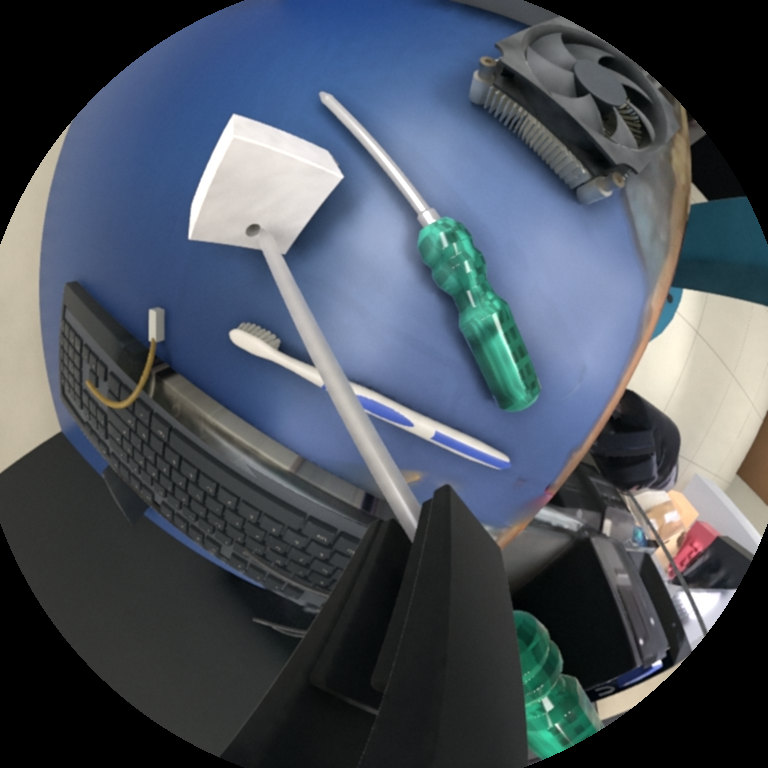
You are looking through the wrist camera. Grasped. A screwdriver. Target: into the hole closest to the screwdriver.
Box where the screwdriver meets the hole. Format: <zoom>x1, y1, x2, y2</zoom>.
<zoom>210, 190, 310, 290</zoom>
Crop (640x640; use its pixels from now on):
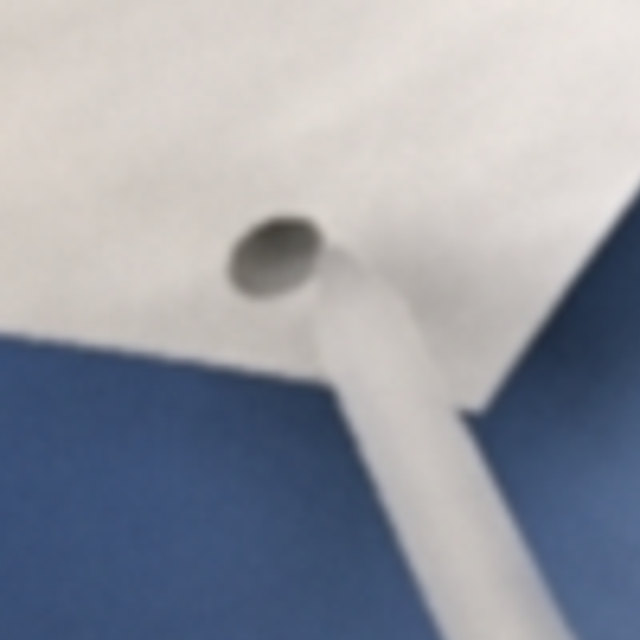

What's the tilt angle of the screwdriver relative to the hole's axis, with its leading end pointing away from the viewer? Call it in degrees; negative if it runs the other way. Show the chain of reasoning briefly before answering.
If it were straight, the screwdriver would be seen about 40° from end-on
It's seen about 31° from end-on
Its tail end leans 40 - 31 = 9° toward the viewer, so its leading end points away from the viewer
Answer: 9

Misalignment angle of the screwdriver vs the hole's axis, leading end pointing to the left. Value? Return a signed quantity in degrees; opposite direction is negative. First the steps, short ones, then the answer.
Leading end at [328, 256]
30 mm back along its center line: [450, 499]
If it were straight, that would be at [396, 582]
The difference has a component of 66.9 px to the right
At about 17.92 px/mm, that's 66.9 / 17.92 = 3.7 mm
Its tail end leans asin(3.7 / 30) = 7° that way, so its leading end points to the left
Answer: 7

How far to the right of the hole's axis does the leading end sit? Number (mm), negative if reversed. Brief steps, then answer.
Leading end at [328, 256], hole at [276, 258]
Gap along the axis ≈ 1.5 mm
Pushed straight in, it lands at [325, 242]
Its miss has a component of 51.5 px to the right
Scale that way ≈ 15.02 px/mm
Offset = 51.5 / 15.02 = 3.4 mm
Answer: 3.4
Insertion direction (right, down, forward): [-0.36, -0.91, 0.22]
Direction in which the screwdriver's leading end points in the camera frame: [-0.50, -0.80, 0.33]
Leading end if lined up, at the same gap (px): [278, 271]
